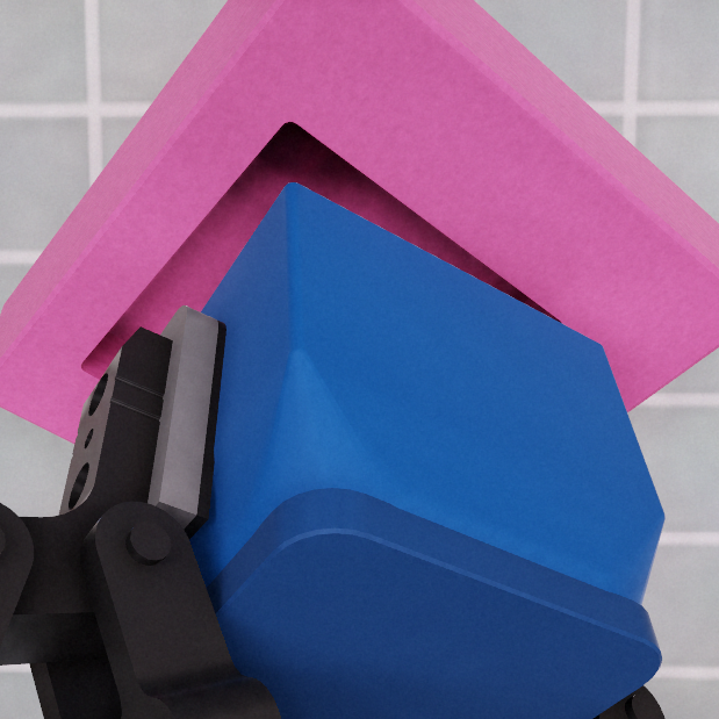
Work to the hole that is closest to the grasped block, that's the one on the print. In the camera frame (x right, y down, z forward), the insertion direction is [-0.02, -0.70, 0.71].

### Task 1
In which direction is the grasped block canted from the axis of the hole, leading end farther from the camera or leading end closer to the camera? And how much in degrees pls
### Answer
0°
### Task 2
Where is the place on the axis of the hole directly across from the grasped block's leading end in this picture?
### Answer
(319, 412)
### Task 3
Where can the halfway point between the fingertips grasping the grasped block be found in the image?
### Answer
(364, 437)
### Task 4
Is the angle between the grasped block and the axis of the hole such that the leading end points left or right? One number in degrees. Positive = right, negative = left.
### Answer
-1
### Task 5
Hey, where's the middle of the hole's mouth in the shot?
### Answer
(318, 346)
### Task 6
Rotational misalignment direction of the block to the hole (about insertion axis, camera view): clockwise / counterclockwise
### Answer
counterclockwise
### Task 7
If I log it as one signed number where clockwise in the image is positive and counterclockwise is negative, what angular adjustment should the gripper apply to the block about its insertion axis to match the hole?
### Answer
7°
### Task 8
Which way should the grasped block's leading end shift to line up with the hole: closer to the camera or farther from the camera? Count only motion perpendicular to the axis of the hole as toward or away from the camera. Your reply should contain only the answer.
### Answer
Farther
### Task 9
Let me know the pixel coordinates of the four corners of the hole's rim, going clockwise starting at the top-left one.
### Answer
(288, 117), (566, 325), (339, 509), (77, 367)
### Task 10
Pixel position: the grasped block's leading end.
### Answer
(351, 396)
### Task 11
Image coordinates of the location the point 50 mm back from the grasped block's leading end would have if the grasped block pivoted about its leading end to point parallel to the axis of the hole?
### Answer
(364, 638)
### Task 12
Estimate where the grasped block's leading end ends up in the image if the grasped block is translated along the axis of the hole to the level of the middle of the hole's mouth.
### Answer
(347, 330)
